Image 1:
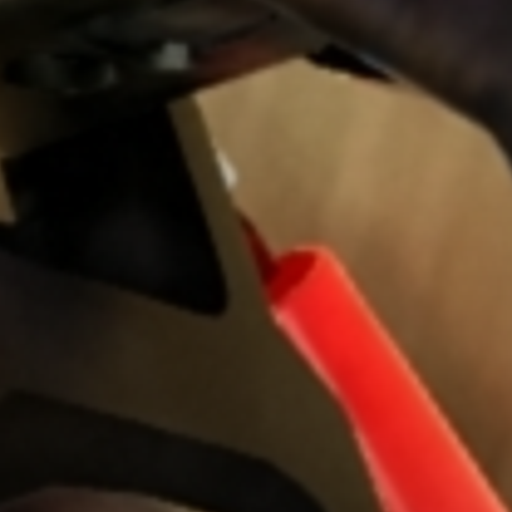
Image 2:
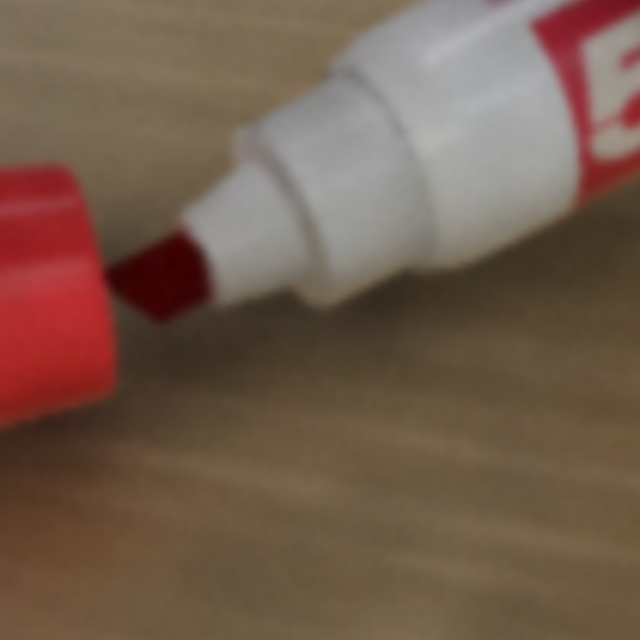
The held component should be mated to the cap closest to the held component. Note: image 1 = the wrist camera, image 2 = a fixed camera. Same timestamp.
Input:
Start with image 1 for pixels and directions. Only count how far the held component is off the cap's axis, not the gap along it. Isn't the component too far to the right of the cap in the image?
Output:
Yes
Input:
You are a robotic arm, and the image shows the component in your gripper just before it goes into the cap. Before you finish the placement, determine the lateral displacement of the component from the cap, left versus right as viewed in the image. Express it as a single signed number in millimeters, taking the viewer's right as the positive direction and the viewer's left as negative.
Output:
+3.1 mm
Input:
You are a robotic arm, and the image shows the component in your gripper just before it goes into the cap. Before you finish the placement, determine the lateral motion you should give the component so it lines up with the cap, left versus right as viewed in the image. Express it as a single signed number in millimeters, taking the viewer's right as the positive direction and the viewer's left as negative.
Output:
-3.1 mm
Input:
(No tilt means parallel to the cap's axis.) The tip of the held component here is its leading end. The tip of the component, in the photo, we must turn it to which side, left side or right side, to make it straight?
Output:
left
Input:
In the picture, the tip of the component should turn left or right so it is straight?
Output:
left
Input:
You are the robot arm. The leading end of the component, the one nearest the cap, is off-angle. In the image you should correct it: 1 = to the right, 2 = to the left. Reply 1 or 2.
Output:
2
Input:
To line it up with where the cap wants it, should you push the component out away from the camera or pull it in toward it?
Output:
Push out
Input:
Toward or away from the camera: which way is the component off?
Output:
Toward the camera
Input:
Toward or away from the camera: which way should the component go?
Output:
Away from the camera
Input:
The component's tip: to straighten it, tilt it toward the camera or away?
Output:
Toward, by 8.1°.
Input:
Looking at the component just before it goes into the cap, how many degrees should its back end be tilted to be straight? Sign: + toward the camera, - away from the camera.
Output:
-8.1°
